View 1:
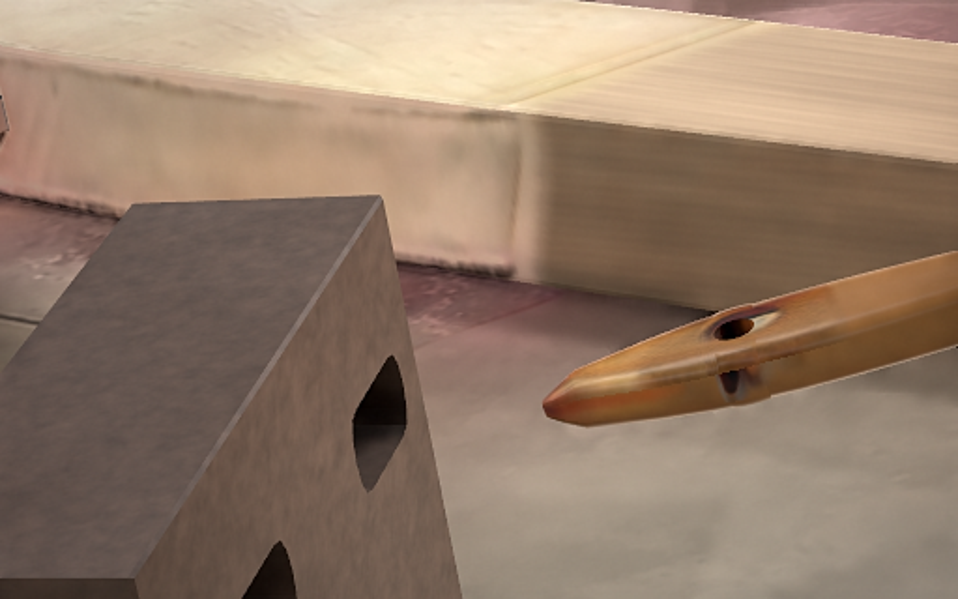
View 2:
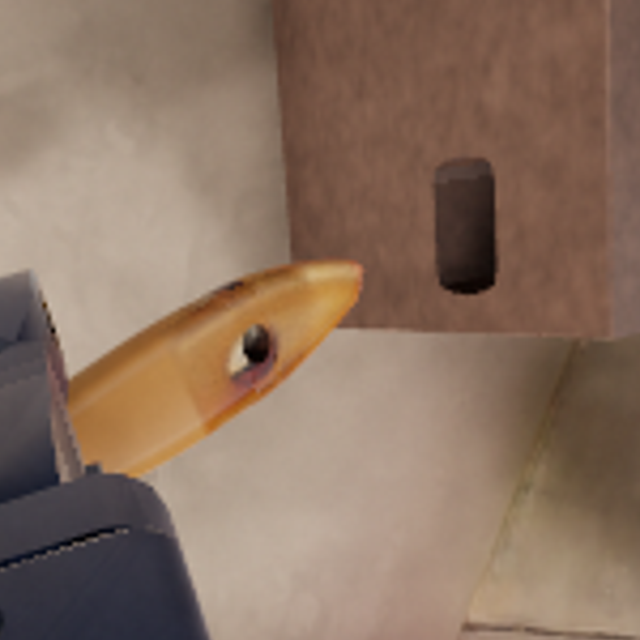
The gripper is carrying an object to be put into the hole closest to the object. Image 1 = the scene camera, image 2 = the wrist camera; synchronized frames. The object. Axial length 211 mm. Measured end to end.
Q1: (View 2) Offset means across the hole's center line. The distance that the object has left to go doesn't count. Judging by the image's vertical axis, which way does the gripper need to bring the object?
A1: Up

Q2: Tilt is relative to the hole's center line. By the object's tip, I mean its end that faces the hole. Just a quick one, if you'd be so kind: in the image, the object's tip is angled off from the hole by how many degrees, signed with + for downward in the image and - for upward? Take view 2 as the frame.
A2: -15°

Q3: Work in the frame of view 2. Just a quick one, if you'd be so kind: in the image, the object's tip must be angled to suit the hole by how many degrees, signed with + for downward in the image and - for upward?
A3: +15°

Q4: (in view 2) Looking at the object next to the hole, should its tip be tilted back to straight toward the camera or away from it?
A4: Its tip should be tilted back toward the camera.

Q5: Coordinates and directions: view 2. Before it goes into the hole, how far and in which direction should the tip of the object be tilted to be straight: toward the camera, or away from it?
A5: 7° toward the camera
